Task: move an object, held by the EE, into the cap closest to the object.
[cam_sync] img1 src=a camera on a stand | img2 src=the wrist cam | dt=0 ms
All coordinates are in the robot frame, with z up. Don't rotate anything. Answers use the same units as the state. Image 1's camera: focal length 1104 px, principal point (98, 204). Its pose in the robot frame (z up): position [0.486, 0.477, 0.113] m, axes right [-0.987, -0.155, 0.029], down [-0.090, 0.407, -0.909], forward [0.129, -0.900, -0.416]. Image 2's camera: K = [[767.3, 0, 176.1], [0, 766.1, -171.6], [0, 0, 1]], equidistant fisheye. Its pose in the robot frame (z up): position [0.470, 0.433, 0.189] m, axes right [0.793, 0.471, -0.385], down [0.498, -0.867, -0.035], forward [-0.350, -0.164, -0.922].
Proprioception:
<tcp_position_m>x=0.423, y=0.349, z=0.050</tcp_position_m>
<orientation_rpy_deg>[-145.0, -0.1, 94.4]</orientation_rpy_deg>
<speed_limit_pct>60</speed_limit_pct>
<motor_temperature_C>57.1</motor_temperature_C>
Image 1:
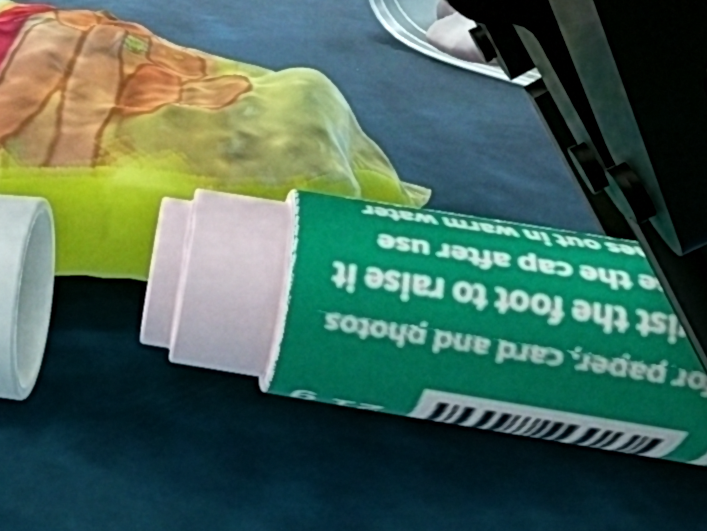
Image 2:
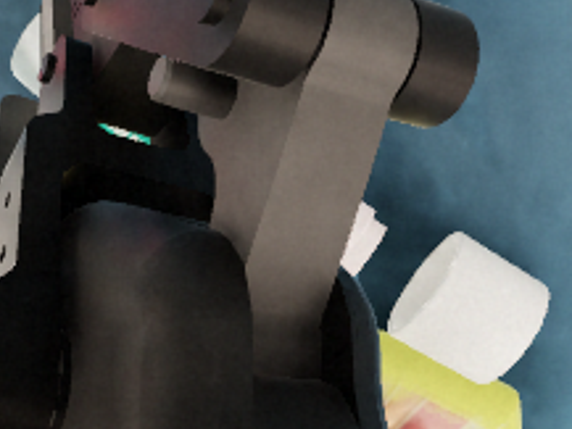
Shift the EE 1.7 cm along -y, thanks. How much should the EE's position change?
x=0.000, y=-0.017, z=0.000
